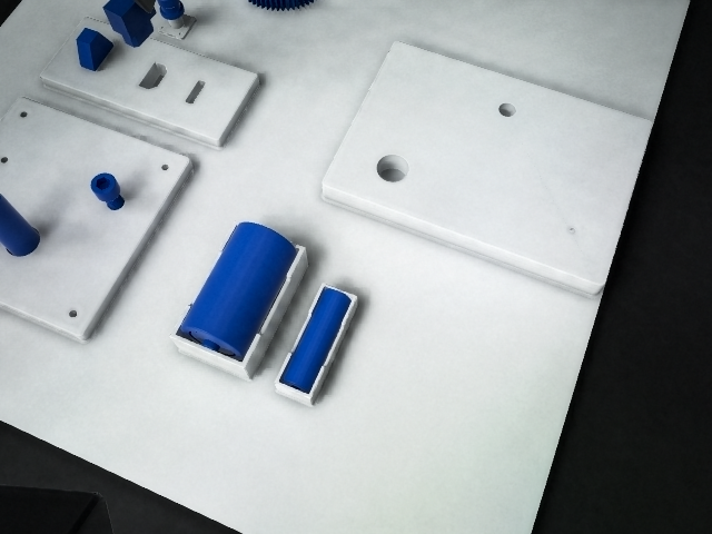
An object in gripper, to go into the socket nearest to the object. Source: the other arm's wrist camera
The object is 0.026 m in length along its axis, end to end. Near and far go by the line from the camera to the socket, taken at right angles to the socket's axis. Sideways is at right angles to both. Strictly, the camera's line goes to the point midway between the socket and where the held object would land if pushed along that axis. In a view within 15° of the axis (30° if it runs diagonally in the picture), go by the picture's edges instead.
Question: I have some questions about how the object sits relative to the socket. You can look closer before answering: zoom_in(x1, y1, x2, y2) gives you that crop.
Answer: zoom_in(80, 0, 210, 130)
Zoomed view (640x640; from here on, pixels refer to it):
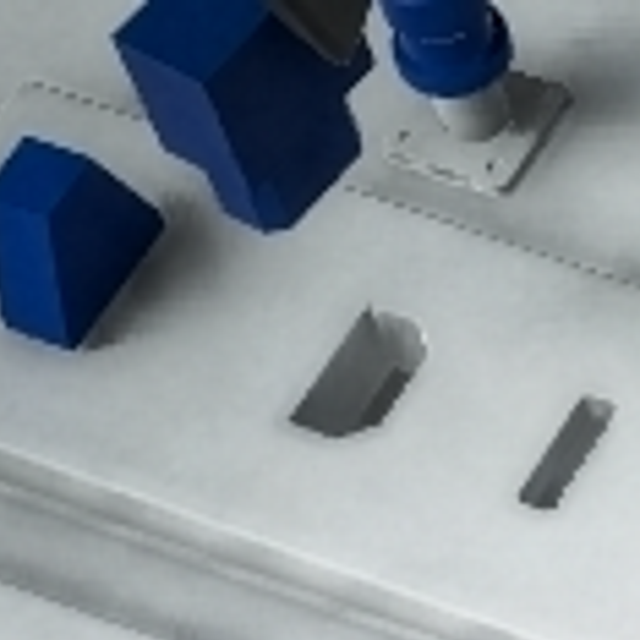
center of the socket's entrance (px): [365, 374]
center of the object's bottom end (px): [299, 175]
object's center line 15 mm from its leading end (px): [256, 73]
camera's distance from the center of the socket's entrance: 42.5 cm
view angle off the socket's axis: 43 degrees
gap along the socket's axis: 2.97 cm
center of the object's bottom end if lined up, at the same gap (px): [289, 192]
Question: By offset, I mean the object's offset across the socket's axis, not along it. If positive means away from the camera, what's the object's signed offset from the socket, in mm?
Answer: +1.8 mm
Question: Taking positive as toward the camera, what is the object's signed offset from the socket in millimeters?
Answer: -1.8 mm
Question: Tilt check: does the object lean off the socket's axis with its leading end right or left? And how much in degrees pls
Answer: 0 degrees
